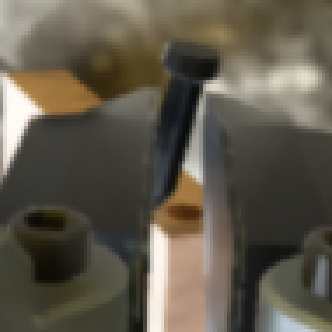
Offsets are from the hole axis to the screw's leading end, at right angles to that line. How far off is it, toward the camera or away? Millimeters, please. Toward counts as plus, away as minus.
+10 mm
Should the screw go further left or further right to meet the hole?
right
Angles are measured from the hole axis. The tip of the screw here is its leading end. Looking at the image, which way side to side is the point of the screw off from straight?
Left
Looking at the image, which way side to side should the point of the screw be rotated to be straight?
Right
